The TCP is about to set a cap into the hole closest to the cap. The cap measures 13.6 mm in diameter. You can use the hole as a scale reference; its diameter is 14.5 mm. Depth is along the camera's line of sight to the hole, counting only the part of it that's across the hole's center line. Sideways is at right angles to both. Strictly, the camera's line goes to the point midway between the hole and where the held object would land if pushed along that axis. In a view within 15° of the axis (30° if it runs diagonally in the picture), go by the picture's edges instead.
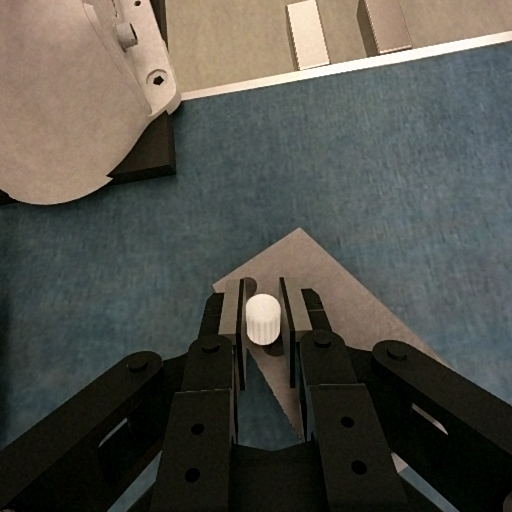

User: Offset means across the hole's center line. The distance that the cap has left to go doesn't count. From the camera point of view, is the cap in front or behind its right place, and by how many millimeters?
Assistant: Behind, 4.7 mm
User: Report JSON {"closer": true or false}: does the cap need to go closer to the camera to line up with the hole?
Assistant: {"closer": true}
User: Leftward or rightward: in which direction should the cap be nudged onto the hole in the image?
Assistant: Rightward
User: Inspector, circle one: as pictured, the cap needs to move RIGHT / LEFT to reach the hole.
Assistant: Right
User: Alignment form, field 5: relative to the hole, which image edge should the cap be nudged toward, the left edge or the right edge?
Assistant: Right edge
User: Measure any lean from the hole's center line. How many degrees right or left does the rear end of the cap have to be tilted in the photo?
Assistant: 17° left.
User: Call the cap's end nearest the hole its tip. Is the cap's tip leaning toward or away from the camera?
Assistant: It's leaning away from the camera.
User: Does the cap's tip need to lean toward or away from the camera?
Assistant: It needs to lean toward the camera.
